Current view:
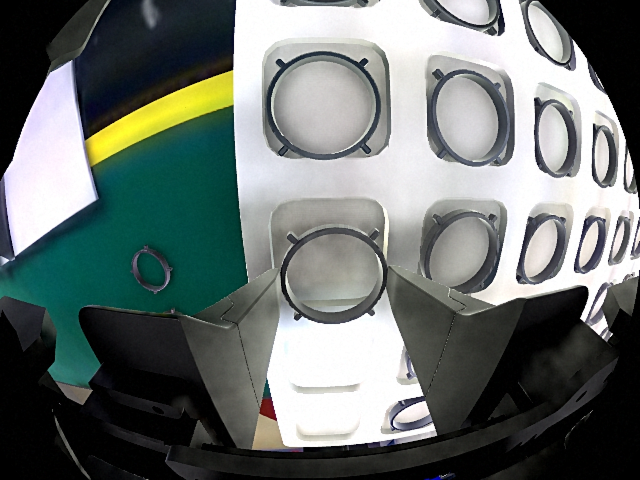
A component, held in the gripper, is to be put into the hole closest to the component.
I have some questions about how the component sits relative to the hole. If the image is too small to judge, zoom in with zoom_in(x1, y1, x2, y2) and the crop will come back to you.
zoom_in(220, 140, 470, 390)
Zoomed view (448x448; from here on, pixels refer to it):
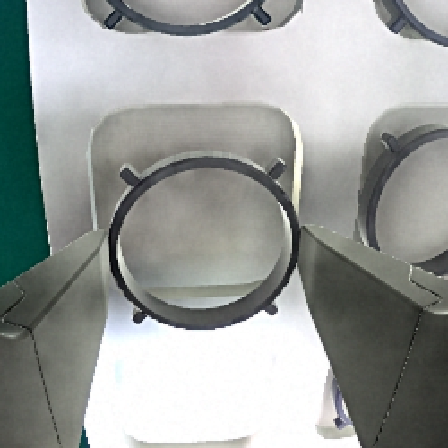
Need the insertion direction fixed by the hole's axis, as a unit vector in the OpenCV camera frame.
[-0.04, -0.32, 0.95]
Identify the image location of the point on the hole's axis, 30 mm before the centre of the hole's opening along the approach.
[208, 268]
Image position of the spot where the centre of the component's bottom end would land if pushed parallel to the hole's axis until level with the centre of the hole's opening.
[202, 236]
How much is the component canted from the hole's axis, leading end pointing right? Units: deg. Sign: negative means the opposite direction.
0
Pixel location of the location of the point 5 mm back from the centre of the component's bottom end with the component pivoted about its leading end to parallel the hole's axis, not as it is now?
[205, 248]
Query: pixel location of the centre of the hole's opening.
[196, 208]
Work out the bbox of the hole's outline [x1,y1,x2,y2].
[82, 101, 305, 301]
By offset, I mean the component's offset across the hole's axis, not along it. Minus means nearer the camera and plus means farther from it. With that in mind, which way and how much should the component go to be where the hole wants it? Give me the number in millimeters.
-8 mm
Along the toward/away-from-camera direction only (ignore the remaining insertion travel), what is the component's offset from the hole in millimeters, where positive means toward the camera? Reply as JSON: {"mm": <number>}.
{"mm": -8}
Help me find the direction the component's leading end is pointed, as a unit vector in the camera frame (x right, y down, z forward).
[-0.05, -0.31, 0.95]
